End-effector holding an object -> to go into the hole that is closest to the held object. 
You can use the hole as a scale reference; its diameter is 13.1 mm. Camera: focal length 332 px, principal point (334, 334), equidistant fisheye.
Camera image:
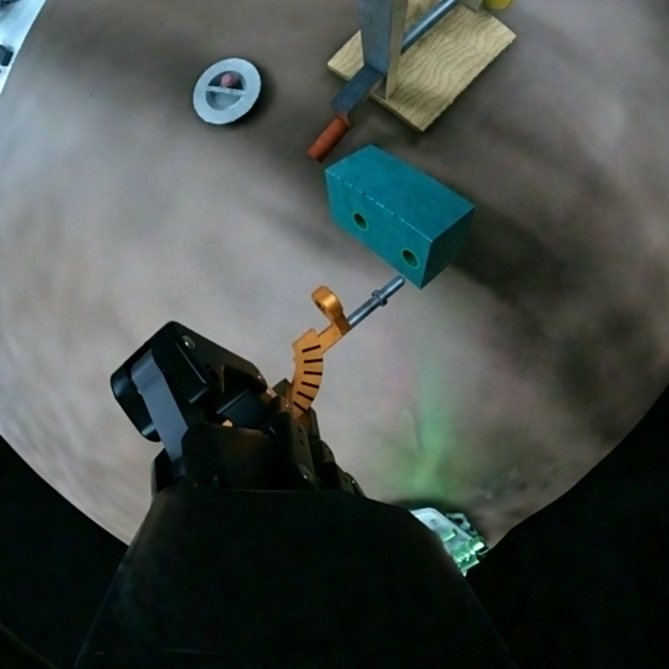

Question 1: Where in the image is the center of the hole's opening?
(410, 258)
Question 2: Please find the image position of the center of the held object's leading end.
(402, 278)
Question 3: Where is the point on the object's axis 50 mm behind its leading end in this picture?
(342, 329)
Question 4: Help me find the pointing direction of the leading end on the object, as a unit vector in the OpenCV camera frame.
[0.76, -0.64, 0.15]
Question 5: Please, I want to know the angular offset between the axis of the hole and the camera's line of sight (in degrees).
59°
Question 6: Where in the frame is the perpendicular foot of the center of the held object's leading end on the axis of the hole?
(394, 271)
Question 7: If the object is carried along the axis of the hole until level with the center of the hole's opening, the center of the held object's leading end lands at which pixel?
(418, 265)
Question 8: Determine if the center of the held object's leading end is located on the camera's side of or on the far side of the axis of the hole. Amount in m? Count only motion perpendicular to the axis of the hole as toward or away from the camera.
camera's side, 0.0026 m
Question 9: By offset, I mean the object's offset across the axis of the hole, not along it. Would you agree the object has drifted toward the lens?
Yes
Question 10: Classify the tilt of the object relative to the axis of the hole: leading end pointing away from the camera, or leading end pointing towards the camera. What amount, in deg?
towards, 3°
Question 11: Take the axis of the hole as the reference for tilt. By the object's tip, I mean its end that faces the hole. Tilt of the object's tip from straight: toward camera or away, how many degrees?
Toward, 3°
